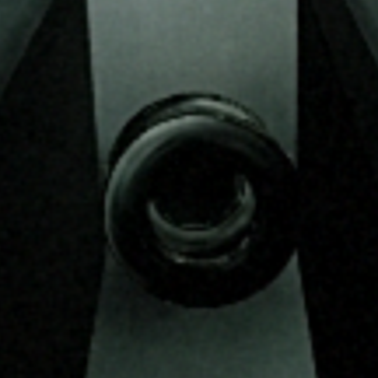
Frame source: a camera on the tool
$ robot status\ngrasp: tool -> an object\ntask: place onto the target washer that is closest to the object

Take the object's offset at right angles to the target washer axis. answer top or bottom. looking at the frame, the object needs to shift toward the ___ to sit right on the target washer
top
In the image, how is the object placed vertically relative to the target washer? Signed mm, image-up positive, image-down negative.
-2.3 mm
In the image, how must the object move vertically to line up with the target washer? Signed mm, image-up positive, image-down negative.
+2.3 mm
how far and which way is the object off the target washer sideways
0.8 mm right
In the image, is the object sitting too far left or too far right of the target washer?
Right
